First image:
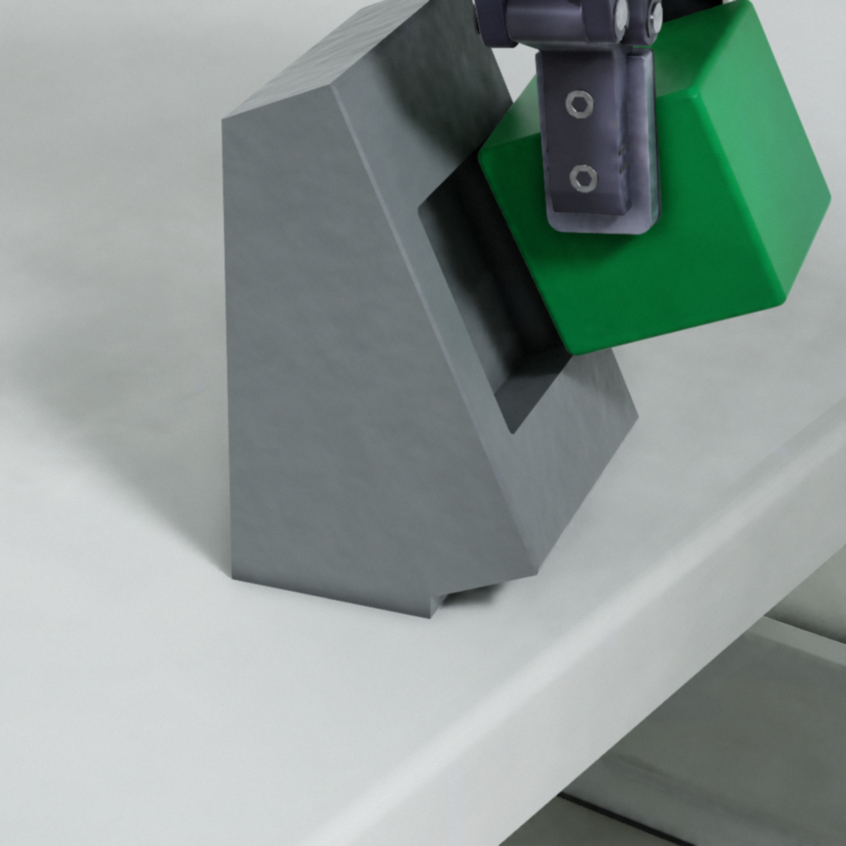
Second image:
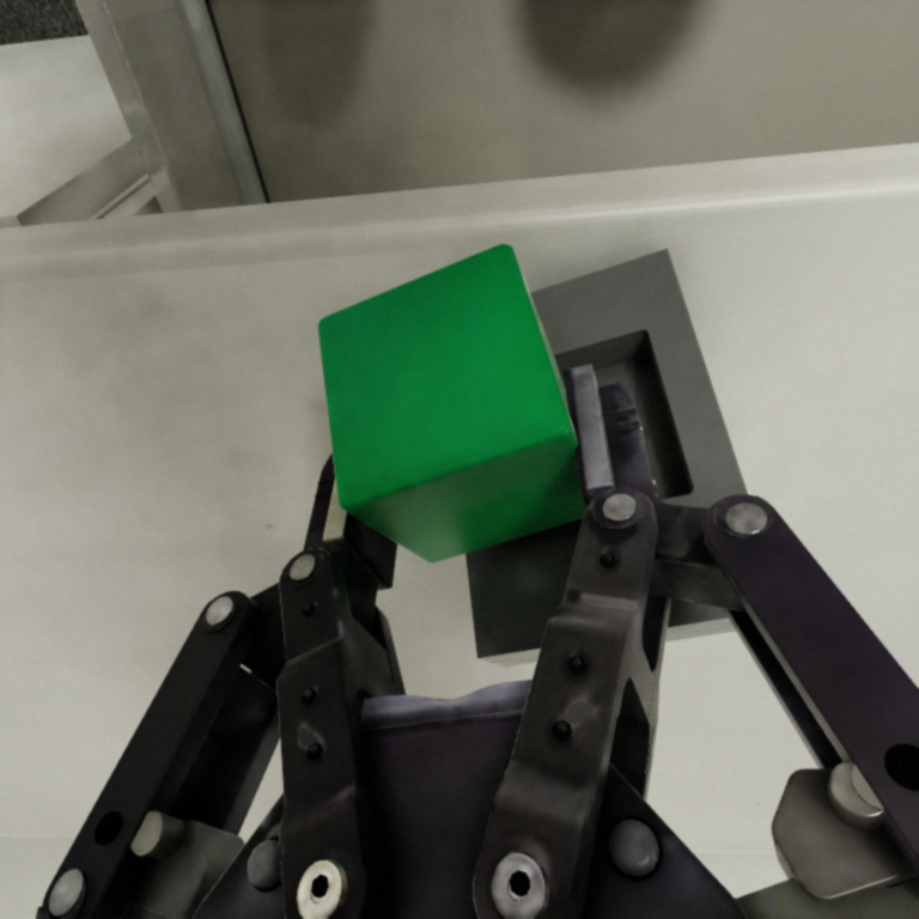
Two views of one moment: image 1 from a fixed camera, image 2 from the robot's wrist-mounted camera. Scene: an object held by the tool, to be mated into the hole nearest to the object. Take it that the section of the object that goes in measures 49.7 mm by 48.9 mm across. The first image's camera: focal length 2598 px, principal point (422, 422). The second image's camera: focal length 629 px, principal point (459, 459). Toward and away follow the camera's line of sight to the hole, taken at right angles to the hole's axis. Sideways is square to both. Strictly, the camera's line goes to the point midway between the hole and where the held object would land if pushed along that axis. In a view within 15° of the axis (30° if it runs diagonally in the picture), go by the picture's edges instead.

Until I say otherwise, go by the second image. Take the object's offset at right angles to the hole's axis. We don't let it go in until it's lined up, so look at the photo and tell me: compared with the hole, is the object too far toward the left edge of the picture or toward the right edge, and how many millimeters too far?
Toward the left edge, 23.8 mm
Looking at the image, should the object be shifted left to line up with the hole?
No
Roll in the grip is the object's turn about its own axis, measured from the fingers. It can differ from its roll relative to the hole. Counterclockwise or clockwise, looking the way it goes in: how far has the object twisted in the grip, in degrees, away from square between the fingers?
counterclockwise, 7 degrees
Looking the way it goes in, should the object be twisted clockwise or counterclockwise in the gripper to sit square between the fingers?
It should be twisted clockwise in the gripper.
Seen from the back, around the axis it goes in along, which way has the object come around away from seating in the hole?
Counterclockwise
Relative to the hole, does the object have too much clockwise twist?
No.
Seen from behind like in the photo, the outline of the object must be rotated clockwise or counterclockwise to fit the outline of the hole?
clockwise
